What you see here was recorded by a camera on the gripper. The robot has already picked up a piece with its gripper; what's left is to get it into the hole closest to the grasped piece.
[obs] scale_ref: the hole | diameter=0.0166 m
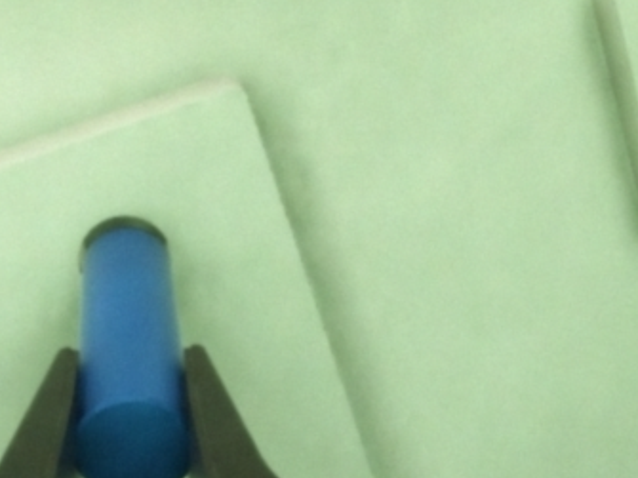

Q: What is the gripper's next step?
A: Tilt the piece's rear end 5° toward the viewer, pivoting on its leading end. Then slide it straight in.
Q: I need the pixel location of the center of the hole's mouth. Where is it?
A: (125, 260)
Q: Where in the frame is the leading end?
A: (127, 265)
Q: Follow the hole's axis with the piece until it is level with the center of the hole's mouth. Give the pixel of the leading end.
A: (126, 261)
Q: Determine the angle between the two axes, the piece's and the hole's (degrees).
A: 5°
